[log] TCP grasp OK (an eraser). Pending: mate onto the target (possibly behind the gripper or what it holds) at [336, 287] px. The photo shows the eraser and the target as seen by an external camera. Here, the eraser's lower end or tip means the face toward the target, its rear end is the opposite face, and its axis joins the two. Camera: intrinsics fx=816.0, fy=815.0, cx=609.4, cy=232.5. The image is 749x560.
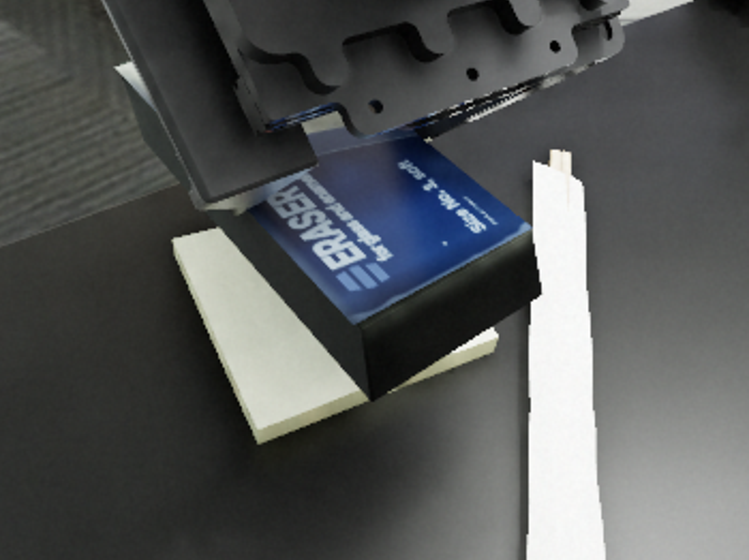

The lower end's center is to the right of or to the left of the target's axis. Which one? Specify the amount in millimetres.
2 mm left

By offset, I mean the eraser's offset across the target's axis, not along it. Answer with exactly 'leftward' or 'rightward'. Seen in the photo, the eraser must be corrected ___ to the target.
rightward
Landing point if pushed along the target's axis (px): (331, 299)
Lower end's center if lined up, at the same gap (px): (337, 202)
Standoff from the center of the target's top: 39 mm
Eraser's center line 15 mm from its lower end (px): (324, 174)

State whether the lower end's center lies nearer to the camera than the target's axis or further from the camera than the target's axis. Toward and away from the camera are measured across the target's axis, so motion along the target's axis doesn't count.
Nearer
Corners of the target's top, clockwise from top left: (170, 238), (396, 181), (500, 336), (255, 431)

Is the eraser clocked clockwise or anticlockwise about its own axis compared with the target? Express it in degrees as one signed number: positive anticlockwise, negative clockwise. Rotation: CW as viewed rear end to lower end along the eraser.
9
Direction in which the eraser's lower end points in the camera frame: [-0.10, 0.73, 0.68]
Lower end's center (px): (331, 214)

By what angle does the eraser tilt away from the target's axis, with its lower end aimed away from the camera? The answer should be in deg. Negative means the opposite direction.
-4

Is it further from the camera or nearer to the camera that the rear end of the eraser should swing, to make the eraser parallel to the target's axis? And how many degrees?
4° nearer
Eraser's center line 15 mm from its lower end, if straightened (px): (331, 176)
